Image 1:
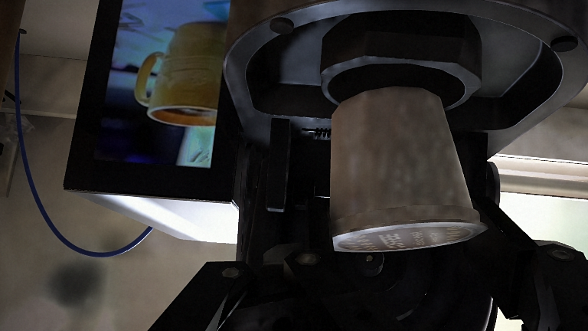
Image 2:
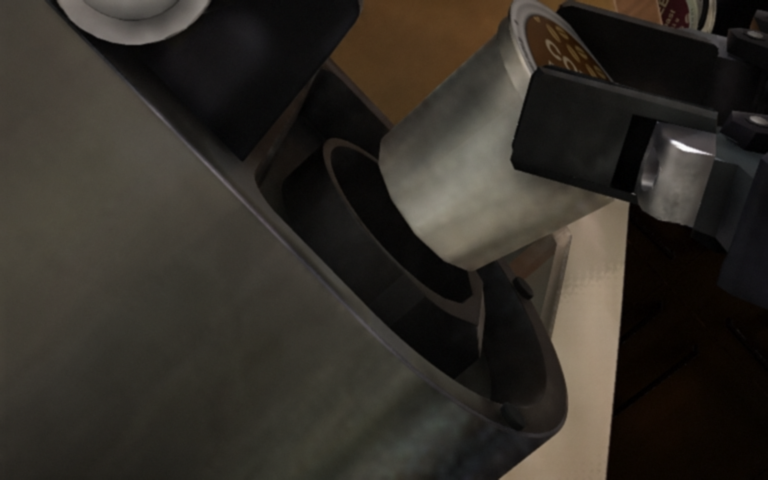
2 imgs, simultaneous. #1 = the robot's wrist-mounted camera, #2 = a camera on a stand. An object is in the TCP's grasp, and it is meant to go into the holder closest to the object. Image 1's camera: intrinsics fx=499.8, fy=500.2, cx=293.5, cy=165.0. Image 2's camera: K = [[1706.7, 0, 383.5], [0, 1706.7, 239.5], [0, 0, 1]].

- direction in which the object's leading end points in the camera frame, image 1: [-0.06, -0.95, 0.31]
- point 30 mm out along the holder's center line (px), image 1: [392, 175]
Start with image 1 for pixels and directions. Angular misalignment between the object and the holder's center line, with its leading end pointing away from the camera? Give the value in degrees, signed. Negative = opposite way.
+2
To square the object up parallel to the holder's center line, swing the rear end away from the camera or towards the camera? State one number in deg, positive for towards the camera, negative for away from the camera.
-2
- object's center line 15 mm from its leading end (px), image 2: [482, 167]
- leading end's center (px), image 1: [385, 109]
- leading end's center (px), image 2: [431, 203]
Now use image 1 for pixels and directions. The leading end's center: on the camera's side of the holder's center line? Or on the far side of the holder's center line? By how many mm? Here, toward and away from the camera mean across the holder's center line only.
camera's side, 1.8 mm
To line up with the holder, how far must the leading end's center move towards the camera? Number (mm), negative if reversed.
-1.8
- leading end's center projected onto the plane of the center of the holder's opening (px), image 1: [386, 89]
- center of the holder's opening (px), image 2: [401, 224]
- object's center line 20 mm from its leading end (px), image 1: [393, 165]
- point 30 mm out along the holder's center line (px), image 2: [500, 139]
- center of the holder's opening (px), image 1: [394, 91]
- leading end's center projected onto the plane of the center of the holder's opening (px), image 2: [406, 224]
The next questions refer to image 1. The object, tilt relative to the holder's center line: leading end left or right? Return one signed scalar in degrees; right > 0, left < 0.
-9
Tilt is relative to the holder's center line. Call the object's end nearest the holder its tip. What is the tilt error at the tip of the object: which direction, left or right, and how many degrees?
Left, 9°
